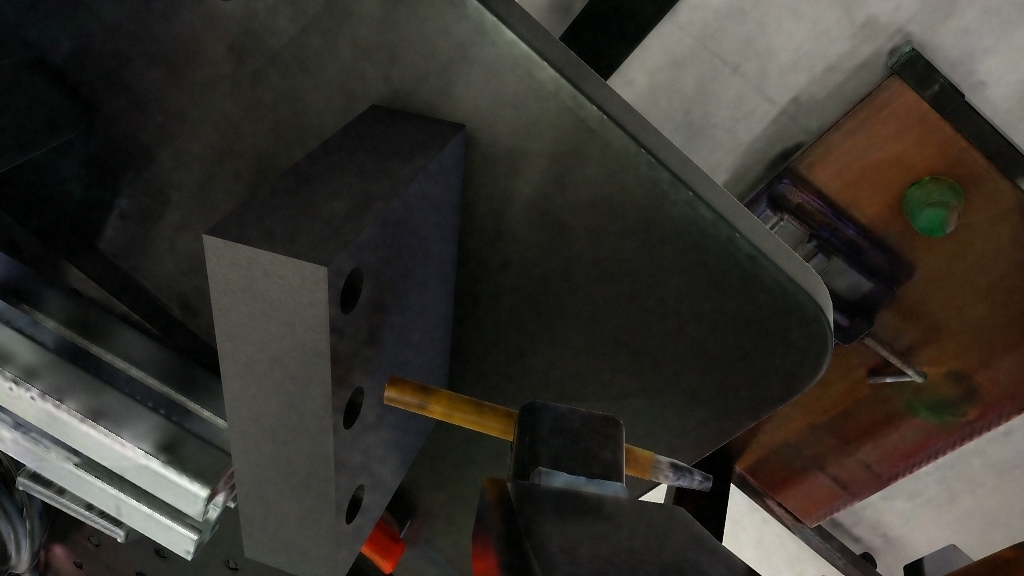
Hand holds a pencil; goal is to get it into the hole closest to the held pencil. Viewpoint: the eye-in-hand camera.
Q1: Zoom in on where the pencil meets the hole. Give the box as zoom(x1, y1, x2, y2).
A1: zoom(330, 250, 540, 460)
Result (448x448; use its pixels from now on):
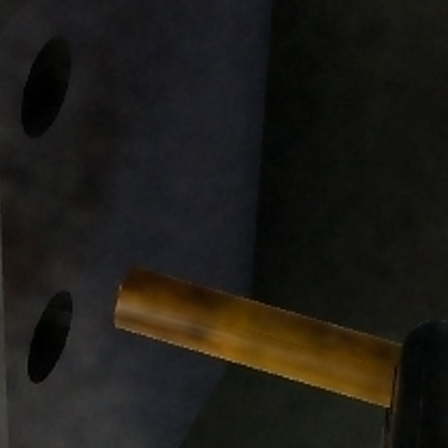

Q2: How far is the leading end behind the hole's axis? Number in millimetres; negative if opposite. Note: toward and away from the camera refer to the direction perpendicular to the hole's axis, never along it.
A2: -3.1

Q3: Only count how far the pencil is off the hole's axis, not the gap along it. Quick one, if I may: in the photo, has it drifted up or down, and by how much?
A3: Up, 6.1 mm

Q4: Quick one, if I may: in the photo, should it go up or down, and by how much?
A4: Down, 6.1 mm

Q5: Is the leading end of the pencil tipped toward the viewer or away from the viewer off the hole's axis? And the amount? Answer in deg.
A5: Toward, 7 degrees

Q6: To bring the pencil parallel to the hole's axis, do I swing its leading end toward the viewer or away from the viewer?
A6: Away
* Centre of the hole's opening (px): (50, 337)
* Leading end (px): (116, 293)
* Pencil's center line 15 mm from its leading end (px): (256, 335)
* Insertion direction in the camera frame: [-0.95, -0.25, 0.20]
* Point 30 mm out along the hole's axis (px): (322, 419)
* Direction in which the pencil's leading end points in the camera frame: [-0.96, -0.27, 0.08]
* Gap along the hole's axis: 6.4 mm
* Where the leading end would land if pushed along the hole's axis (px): (59, 277)
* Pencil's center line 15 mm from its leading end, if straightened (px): (253, 334)
